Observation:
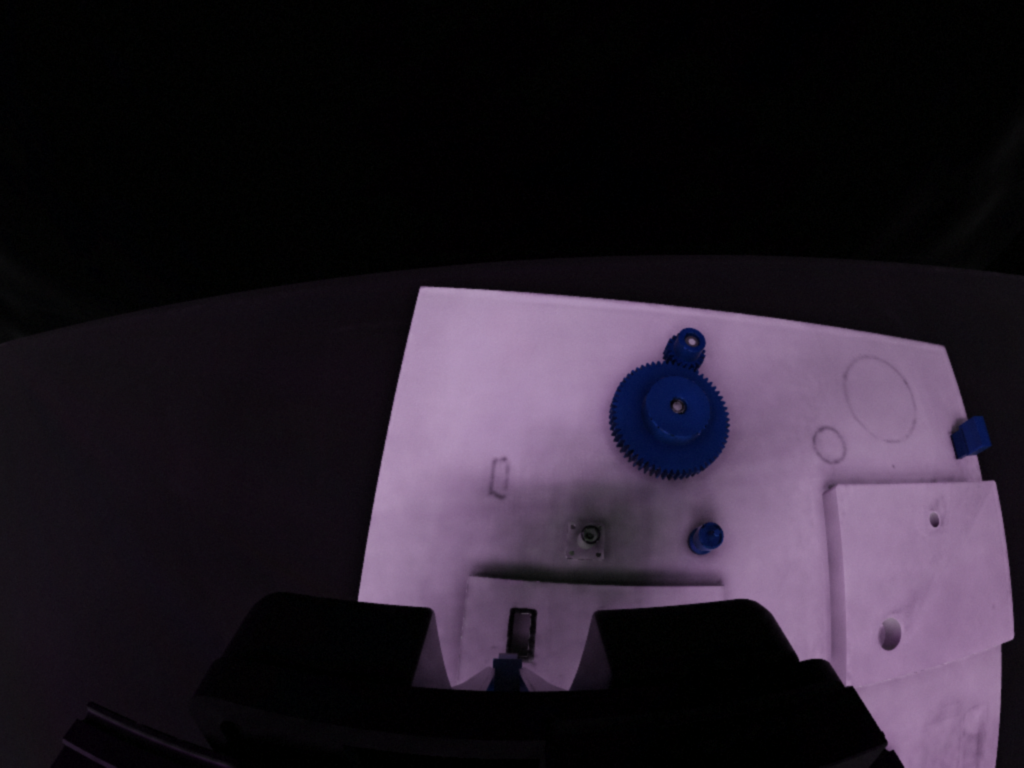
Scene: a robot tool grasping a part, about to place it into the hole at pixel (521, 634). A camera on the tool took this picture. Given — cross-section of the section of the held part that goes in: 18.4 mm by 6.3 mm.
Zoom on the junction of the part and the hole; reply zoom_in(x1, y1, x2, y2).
zoom_in(420, 550, 630, 760)
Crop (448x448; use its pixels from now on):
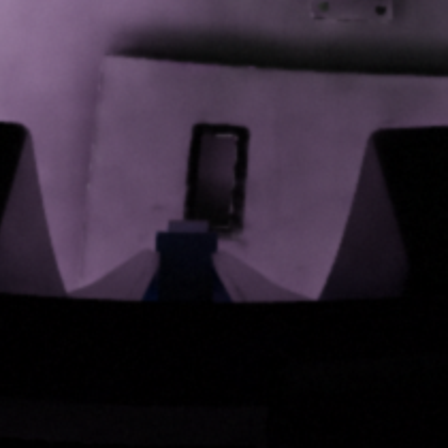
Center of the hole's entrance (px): [215, 180]
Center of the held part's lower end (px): [187, 272]
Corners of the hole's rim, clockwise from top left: [201, 132], [238, 135], [230, 229], [192, 226]
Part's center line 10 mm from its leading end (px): [186, 292]
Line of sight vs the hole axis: 1°
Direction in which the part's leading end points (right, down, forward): [0.01, 0.26, 0.97]

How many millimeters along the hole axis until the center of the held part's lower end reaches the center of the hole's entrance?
Hard to tell when looking along the axis: about 28 to 51 mm. A side view would help.
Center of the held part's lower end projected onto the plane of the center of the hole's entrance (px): [189, 253]

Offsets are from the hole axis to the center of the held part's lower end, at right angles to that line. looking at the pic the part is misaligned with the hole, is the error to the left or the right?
to the left

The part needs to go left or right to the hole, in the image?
Right

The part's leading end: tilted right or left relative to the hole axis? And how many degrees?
0°

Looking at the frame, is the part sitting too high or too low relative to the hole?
Too low

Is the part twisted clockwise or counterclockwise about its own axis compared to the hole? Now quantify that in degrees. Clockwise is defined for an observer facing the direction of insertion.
Counterclockwise, 4°

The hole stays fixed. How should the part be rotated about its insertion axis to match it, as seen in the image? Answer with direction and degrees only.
clockwise 4 degrees

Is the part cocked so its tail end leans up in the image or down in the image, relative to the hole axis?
Down

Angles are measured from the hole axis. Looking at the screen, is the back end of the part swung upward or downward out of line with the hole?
downward
